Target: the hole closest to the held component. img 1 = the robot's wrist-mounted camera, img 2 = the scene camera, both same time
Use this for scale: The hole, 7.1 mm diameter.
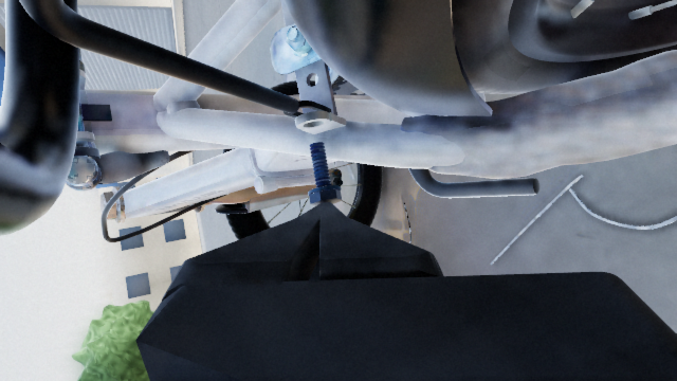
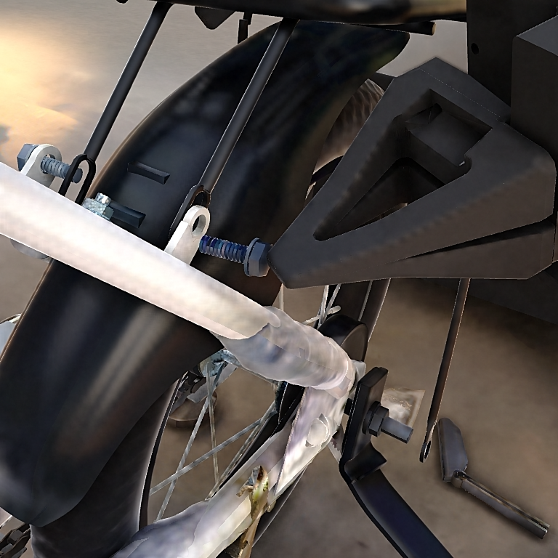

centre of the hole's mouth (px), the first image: x=313, y=124
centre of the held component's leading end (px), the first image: x=316, y=144
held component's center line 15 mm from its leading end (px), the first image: x=323, y=184
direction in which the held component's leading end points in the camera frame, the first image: [-0.17, -0.96, 0.20]
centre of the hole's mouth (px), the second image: x=199, y=225
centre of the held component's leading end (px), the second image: x=203, y=243
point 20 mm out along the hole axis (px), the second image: x=251, y=245
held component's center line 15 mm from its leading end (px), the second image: x=246, y=255
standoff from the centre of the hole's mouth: 6 mm
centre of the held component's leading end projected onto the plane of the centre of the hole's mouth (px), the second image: x=187, y=237
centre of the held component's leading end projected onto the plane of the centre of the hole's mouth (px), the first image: x=313, y=128

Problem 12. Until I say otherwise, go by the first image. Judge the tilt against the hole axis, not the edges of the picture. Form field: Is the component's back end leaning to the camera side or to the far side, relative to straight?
The back end leans 7° to the camera side.

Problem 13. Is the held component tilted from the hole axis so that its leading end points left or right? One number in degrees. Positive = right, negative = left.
1

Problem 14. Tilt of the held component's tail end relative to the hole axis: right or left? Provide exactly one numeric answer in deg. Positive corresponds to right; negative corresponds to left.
-1

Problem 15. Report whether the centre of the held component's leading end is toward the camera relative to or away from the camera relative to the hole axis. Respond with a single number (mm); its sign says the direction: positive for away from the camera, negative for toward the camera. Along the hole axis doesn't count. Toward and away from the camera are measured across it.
6

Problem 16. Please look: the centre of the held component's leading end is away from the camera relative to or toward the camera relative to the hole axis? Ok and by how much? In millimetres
6 mm away
